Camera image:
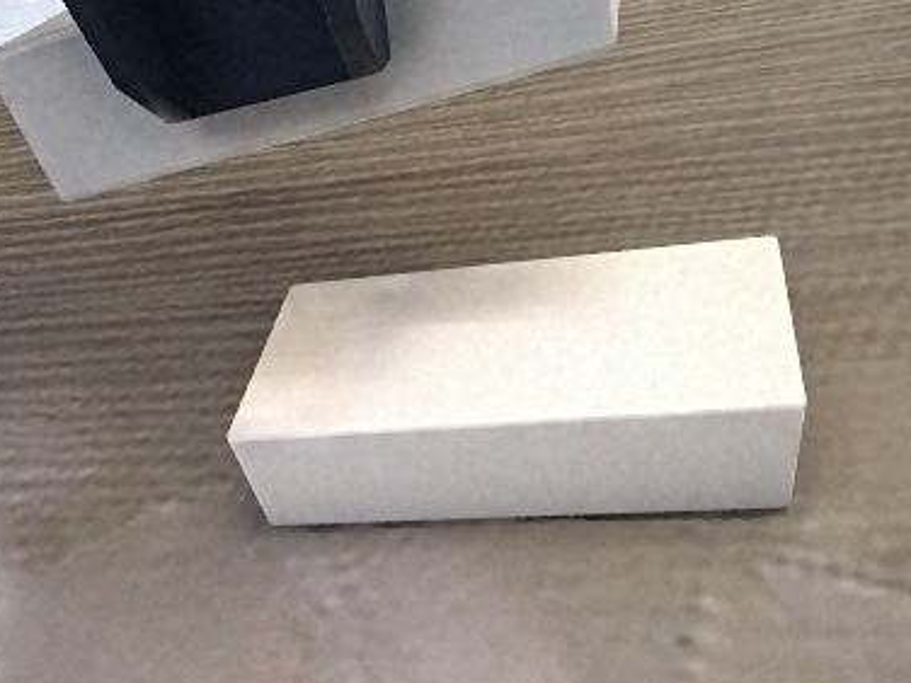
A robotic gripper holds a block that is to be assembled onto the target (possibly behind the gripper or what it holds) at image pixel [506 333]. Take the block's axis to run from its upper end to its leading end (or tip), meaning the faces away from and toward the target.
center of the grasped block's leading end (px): [345, 89]
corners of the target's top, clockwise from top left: [286, 281], [779, 231], [813, 405], [220, 440]
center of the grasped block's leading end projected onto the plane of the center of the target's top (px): [391, 261]
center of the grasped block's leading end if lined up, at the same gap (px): [476, 146]
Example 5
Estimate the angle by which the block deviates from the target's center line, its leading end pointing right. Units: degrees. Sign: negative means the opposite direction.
4.5
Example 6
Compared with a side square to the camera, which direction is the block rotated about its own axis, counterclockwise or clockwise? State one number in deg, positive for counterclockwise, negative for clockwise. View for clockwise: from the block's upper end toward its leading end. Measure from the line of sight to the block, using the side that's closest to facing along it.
-18.5
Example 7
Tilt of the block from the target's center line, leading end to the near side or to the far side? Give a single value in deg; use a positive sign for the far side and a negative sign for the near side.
-8.4
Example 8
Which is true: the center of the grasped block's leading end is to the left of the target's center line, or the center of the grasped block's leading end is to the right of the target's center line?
left
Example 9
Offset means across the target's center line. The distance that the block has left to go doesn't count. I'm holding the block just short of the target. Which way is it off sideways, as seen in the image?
Left.
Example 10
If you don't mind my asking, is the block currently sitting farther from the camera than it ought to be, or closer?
farther
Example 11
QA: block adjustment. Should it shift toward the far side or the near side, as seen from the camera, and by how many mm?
Near side, 21 mm
